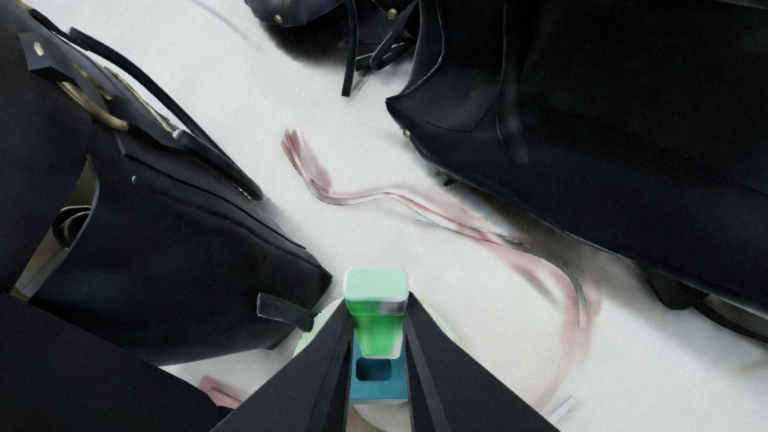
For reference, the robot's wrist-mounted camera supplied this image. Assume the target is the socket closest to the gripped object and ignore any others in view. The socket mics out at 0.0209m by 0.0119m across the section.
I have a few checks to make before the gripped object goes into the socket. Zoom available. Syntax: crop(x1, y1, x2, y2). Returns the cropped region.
crop(330, 290, 470, 430)
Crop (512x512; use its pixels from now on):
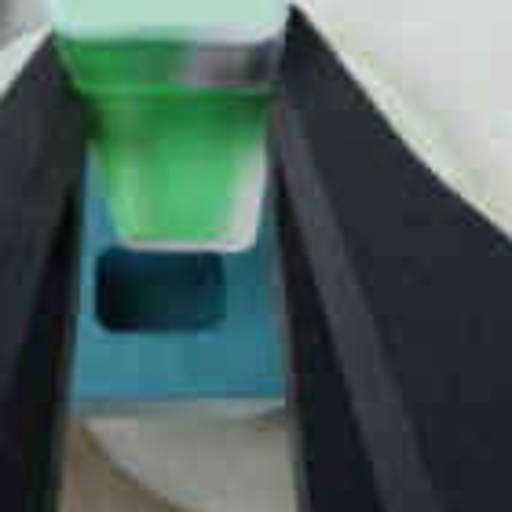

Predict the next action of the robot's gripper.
Tilt the gripped object's tail end 14 deg right, pivoting on its leading end. Twist it 3 deg counterclockwise, as seen from its tail end. Shift the gripped object 7.1 mm down in the image. Then guide it straight in.

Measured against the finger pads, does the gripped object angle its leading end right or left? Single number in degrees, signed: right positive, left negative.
1

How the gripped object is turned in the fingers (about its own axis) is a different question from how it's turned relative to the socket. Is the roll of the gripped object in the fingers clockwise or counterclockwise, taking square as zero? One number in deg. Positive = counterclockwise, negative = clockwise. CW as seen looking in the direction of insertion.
-2
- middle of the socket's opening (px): [161, 288]
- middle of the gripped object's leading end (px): [187, 210]
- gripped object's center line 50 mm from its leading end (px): [179, 108]
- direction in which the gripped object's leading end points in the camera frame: [0.01, 0.58, 0.82]

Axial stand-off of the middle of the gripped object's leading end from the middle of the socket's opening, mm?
Can't tell exactly from nearly end-on: roughly 11 to 31 mm. A side view would help.
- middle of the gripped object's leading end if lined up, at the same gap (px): [190, 264]
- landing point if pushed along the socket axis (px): [159, 239]
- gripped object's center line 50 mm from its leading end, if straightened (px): [289, 106]
